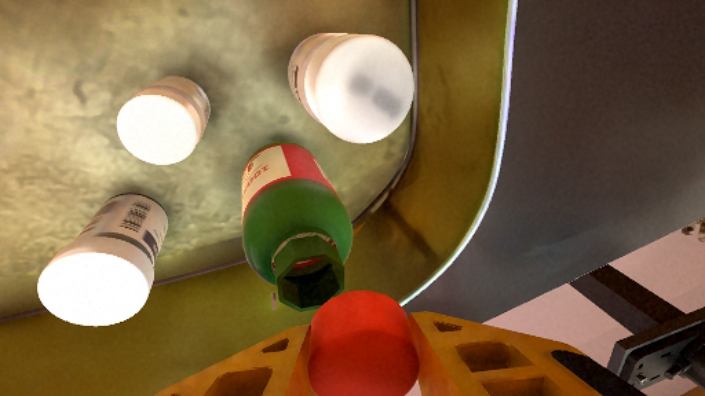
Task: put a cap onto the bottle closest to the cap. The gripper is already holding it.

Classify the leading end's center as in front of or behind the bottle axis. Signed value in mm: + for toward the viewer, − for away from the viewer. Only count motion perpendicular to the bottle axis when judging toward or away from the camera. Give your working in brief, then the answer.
Leading end at (359, 329), bottle at (311, 284)
Gap along the axis ≈ 16.7 mm
Pushed straight on, it lands at (343, 290)
Its miss has a component of 16.7 px away from the viewer
Scale that way ≈ 2.43 px/mm
Offset = 16.7 / 2.43 = 6.9 mm
=> -6.9
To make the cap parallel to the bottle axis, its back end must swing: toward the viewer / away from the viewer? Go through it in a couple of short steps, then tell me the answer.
If it were straight, the cap would be seen about 50° from end-on
It's seen about 44° from end-on
Its back end leans 50 - 44 = 6° toward the viewer, so its leading end points away from the viewer
=> Away
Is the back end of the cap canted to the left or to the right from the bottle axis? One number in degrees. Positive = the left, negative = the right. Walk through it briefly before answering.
Leading end at (359, 329)
10 mm back along its center line: (362, 359)
If it were straight, that would be at (371, 359)
The difference has a component of 8.4 px to the left
At about 4.01 px/mm, that's 8.4 / 4.01 = 2.1 mm
Its back end leans asin(2.1 / 10) = 12° that way, so its leading end points to the right
=> 12
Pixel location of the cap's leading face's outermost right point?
(407, 318)
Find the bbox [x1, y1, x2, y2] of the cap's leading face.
[310, 289, 408, 365]
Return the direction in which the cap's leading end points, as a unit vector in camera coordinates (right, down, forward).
[-0.06, -0.39, 0.92]
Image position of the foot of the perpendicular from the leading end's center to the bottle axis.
(322, 325)
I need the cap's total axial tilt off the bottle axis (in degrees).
14
